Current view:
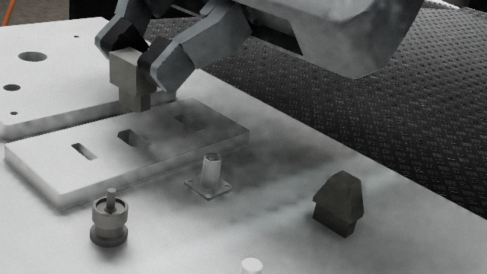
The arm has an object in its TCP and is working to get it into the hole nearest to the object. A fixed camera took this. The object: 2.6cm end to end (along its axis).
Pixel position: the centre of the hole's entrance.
[132, 138]
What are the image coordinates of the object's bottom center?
[133, 105]
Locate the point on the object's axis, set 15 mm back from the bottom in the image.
[133, 77]
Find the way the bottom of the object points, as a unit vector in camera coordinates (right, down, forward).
[-0.09, 0.87, 0.49]
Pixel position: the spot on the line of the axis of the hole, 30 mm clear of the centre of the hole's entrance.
[136, 83]
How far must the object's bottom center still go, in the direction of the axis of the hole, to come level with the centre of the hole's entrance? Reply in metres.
0.017 m
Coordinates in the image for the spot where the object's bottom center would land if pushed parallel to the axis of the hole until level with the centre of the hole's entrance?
[131, 135]
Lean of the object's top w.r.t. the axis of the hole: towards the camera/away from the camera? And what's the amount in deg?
1 deg towards
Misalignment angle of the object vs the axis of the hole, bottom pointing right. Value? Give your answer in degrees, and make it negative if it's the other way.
4
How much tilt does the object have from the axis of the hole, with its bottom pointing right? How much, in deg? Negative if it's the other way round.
4
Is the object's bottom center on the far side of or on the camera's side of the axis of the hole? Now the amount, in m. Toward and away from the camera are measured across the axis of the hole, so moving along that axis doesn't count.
0.003 m to the far side
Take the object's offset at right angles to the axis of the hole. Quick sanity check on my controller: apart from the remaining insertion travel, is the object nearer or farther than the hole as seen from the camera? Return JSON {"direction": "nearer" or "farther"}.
{"direction": "farther"}
